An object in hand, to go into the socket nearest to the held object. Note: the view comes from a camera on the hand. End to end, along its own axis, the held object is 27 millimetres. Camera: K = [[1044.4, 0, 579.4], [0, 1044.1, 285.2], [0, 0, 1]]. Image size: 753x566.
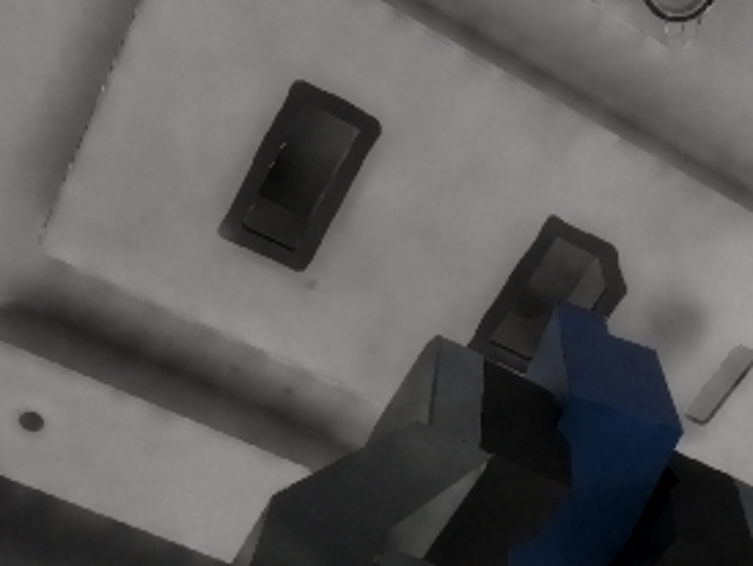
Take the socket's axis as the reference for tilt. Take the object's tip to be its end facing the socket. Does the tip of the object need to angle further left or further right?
Further right

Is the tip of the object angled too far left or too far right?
Too far left

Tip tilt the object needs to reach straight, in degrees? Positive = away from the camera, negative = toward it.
-3°

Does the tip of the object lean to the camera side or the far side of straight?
It leans to the far side, by 3°.

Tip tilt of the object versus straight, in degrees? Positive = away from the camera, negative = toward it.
+3°
